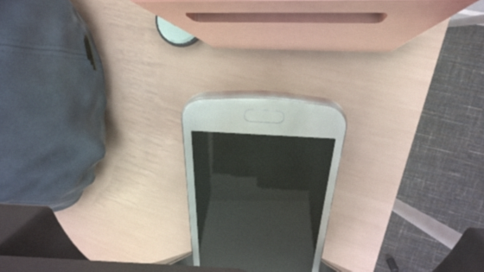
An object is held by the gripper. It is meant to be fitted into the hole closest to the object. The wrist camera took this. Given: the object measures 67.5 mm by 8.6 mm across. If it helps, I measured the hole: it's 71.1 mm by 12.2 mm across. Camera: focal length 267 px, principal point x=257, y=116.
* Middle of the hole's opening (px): x=280, y=17
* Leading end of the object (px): x=265, y=92
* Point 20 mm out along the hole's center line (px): x=277, y=73
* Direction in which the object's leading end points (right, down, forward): [0.04, -0.92, -0.40]
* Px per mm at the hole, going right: 2.8
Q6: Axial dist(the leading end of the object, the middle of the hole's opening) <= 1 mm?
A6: No
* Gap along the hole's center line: 27 mm
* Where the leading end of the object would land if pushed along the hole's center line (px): x=269, y=22
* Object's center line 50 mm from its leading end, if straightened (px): x=258, y=215
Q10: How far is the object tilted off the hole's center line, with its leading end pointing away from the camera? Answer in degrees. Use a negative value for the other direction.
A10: -19
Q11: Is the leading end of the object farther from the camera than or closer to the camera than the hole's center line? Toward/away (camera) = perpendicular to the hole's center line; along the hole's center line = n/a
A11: Farther
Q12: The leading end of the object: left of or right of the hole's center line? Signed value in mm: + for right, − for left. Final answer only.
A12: -4
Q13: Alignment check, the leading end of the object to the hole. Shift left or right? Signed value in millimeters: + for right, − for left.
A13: 4
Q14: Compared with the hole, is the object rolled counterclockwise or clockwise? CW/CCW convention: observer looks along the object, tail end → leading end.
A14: Clockwise
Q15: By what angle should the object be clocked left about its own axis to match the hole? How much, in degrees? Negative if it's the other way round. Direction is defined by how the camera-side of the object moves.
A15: 10
